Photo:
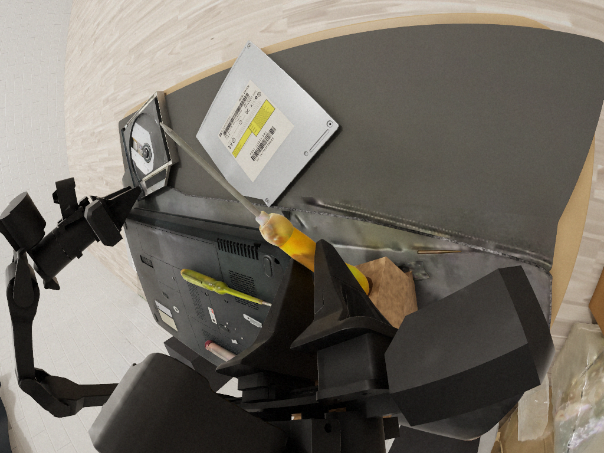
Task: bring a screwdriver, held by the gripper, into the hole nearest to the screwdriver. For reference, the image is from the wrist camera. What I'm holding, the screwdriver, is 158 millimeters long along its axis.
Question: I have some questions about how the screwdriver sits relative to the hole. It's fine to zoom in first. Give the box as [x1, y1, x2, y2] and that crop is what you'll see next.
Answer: [260, 220, 410, 370]
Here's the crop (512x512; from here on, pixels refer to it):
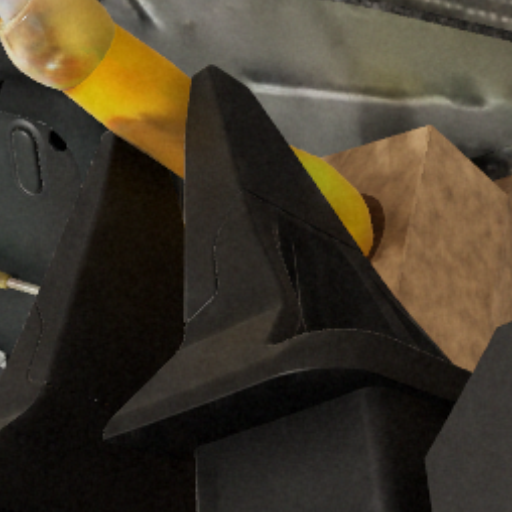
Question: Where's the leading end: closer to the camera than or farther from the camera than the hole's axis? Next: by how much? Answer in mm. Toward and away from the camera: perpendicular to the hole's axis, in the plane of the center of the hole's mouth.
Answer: 6.8 mm closer
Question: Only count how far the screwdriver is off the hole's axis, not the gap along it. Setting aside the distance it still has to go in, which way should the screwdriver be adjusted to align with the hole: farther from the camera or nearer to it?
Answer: Farther
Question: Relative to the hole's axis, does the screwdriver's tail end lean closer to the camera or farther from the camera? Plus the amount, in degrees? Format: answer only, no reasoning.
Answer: 0°
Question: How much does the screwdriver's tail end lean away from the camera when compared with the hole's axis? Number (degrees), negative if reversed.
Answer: 0
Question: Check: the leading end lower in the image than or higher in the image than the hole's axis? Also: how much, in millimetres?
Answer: 0.0 mm
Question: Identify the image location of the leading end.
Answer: [349, 249]
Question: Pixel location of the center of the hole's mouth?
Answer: [339, 241]
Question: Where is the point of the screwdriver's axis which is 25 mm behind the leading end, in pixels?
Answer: [264, 184]
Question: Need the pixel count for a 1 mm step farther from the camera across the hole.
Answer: 3.0
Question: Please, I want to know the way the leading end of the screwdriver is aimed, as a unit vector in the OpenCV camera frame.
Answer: [0.73, 0.59, 0.35]
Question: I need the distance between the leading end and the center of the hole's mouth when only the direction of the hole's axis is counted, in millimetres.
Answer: 2.0
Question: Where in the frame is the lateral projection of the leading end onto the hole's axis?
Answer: [333, 237]
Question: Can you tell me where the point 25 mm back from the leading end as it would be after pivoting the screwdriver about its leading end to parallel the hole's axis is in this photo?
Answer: [263, 186]
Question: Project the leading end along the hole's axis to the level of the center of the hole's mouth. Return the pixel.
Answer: [356, 254]
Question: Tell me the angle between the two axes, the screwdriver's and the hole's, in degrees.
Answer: 1
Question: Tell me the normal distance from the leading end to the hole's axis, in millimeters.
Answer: 6.8
